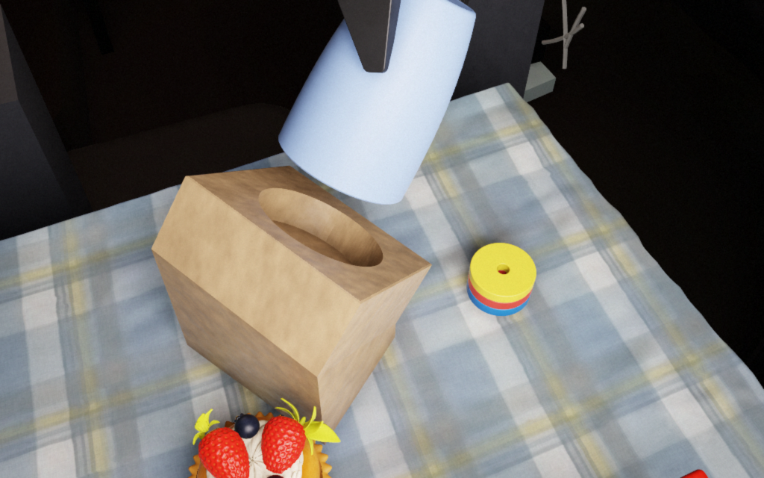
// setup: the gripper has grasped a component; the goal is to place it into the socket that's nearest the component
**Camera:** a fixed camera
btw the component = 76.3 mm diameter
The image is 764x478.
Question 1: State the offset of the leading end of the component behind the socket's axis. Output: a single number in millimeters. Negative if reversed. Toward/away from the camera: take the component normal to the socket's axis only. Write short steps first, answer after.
Leading end at (341, 167), socket at (322, 225)
Gap along the axis ≈ 32.4 mm
Pushed straight in, it lands at (314, 215)
Its miss has a component of 5.4 px away from the viewer
Scale that way ≈ 0.59 px/mm
Offset = 5.4 / 0.59 = 9.2 mm
Answer: 9.2
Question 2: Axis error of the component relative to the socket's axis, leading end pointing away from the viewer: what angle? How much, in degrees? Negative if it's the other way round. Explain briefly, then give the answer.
If it were straight, the component would be seen about 75° from end-on
It's seen about 72° from end-on
Its back end leans 75 - 72 = 3° toward the viewer, so its leading end points away from the viewer
Answer: 3
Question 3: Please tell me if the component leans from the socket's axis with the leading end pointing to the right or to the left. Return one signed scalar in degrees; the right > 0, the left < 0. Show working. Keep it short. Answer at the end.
Leading end at (341, 167)
50 mm back along its center line: (382, 87)
If it were straight, that would be at (384, 87)
The difference has a component of 1.7 px to the left
At about 1.89 px/mm, that's 1.7 / 1.89 = 0.9 mm
Its back end leans asin(0.9 / 50) = 1° that way, so its leading end points to the right
Answer: 1
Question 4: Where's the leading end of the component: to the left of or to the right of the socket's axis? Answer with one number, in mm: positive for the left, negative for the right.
6.4
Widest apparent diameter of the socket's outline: 139 px
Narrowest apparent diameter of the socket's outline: 47 px
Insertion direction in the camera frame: [-0.48, 0.82, 0.31]
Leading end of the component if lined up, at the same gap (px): (349, 176)
